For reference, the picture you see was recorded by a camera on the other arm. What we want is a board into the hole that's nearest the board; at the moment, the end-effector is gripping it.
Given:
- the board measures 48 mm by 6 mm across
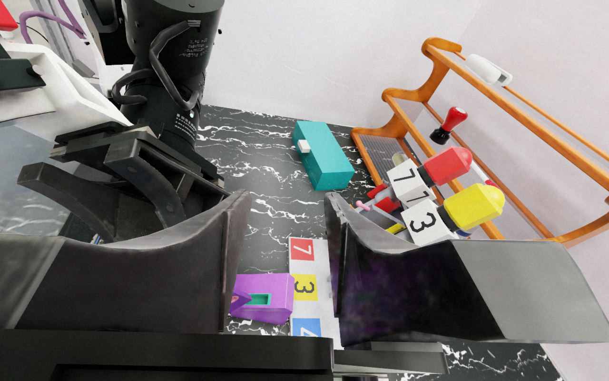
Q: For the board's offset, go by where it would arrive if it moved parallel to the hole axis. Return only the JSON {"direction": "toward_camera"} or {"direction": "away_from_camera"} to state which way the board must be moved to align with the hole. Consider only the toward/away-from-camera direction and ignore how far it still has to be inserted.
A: {"direction": "away_from_camera"}

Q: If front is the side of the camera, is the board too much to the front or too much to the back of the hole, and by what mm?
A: Too much to the front, 4.5 mm.

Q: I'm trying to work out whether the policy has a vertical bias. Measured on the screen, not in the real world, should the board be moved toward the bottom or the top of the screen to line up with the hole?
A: Top

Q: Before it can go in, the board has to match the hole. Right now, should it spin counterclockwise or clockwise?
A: clockwise
